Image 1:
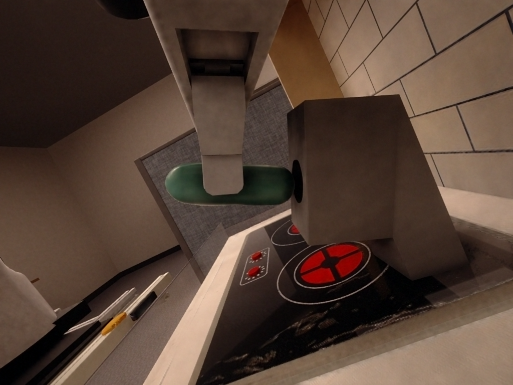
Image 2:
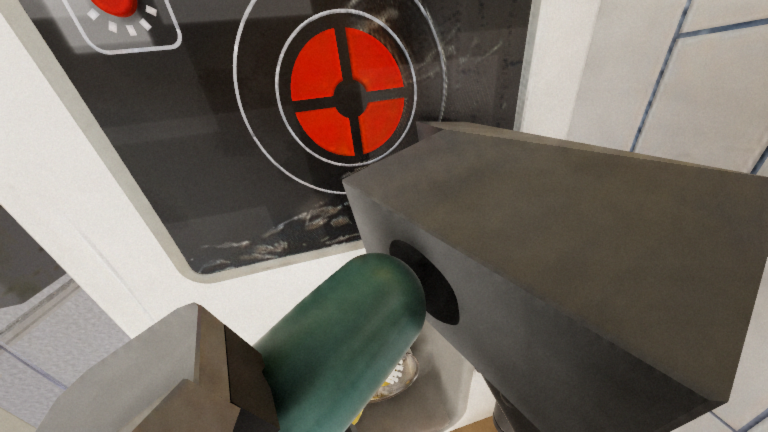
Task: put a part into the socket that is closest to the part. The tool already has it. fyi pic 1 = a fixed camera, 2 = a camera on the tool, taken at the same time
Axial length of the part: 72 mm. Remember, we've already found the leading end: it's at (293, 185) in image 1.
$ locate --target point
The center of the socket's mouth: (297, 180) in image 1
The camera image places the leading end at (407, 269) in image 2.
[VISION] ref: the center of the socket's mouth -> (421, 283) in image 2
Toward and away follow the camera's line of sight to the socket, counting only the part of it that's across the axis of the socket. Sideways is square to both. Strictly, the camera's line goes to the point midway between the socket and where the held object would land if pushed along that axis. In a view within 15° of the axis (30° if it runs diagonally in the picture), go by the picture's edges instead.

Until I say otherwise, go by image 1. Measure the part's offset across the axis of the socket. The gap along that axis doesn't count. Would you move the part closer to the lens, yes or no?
Yes
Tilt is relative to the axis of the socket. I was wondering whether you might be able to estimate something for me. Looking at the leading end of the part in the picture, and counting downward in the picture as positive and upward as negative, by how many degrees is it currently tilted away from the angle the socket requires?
+5°
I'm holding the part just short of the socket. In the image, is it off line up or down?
down
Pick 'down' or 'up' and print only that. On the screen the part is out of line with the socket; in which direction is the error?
down
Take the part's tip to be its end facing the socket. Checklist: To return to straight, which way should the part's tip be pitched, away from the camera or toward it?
The tip should be pitched 6° toward the camera.
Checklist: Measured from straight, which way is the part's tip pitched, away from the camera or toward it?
The tip is pitched 6° away from the camera.
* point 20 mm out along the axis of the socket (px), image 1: (262, 183)
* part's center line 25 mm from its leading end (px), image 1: (252, 184)
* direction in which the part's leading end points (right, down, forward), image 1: [0.99, 0.01, 0.16]
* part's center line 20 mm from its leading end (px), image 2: (348, 331)
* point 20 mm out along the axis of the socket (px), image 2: (356, 336)
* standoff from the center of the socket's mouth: 1.1 mm
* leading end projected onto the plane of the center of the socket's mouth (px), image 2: (411, 267)
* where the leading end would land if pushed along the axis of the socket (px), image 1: (295, 184)
